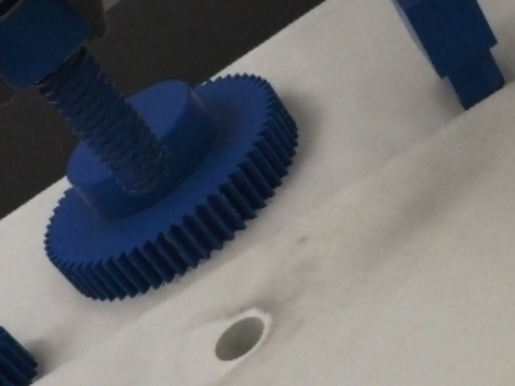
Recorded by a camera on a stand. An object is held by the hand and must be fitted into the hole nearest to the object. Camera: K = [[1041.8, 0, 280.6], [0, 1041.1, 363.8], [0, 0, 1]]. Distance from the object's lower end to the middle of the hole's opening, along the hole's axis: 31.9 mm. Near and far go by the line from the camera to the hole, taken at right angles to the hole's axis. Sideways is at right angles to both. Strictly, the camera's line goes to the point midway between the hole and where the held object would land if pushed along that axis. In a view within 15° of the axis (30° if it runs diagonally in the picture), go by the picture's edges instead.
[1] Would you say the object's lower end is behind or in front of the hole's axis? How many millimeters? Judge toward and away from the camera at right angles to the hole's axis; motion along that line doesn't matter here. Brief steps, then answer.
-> Leading end at [151, 175], hole at [239, 337]
Gap along the axis ≈ 31.9 mm
Pushed straight in, it lands at [275, 331]
Its miss has a component of 18.5 px toward the viewer
Scale that way ≈ 3.54 px/mm
Offset = 18.5 / 3.54 = 5.2 mm
Answer: in front, 5.2 mm

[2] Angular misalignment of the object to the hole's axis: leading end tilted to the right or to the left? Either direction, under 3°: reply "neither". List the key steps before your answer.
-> Leading end at [151, 175]
20 mm back along its center line: [51, 56]
If it were straight, that would be at [54, 55]
The difference has a component of 3.3 px to the left
At about 8.15 px/mm, that's 3.3 / 8.15 = 0.4 mm
Its top leans asin(0.4 / 20) = 1° that way, so its leading end points to the right
Answer: neither

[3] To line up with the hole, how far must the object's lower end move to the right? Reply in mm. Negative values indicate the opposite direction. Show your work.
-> Leading end at [151, 175], hole at [239, 337]
Gap along the axis ≈ 31.9 mm
Pushed straight in, it lands at [275, 331]
Its miss has a component of 32.5 px to the right
Scale that way ≈ 6.53 px/mm
Offset = 32.5 / 6.53 = 5.0 mm
Answer: -5.0

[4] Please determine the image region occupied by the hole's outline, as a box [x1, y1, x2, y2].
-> [215, 316, 263, 359]

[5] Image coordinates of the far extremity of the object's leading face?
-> [143, 167]

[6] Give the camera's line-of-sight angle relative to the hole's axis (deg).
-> 58°

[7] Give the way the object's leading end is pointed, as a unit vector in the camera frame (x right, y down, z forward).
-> [0.54, 0.63, 0.55]
